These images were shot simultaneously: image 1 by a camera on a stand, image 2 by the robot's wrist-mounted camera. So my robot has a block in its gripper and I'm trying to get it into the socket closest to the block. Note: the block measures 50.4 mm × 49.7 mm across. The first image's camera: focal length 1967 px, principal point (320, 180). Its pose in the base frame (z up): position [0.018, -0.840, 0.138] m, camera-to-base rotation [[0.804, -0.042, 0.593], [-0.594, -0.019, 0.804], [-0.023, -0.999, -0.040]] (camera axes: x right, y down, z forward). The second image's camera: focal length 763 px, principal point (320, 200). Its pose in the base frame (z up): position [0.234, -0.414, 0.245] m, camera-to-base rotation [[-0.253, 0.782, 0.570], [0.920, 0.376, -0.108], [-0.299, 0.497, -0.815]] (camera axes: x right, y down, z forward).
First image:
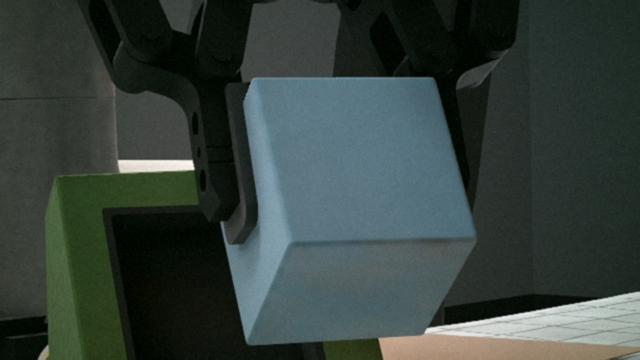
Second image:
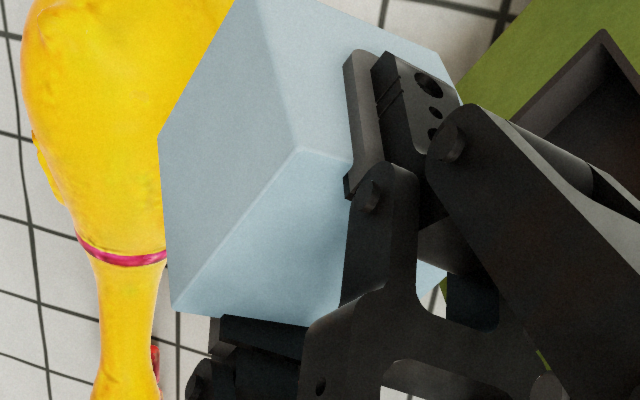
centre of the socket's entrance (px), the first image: (214, 290)
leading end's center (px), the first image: (316, 260)
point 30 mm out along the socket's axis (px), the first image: (235, 236)
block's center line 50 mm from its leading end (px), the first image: (364, 157)
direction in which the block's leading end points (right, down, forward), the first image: [-0.24, 0.54, 0.80]
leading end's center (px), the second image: (406, 196)
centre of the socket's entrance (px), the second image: (565, 190)
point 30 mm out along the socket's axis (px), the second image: (471, 156)
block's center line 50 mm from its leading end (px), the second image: (212, 142)
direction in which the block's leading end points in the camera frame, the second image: [0.82, 0.21, 0.53]
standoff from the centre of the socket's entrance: 28 mm
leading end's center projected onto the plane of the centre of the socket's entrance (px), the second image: (491, 222)
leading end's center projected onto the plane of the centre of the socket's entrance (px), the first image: (293, 309)
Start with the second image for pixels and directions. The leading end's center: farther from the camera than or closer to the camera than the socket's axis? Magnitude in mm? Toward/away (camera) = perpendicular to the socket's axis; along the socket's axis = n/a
farther, 19 mm
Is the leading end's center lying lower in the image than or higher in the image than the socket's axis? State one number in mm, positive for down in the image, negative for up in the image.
13
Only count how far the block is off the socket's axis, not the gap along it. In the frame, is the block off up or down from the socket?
down
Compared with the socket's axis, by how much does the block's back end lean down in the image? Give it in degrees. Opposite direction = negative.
1
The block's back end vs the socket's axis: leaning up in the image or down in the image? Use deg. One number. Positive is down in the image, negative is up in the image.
1
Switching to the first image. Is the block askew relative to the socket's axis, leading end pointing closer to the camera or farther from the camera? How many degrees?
closer, 1°
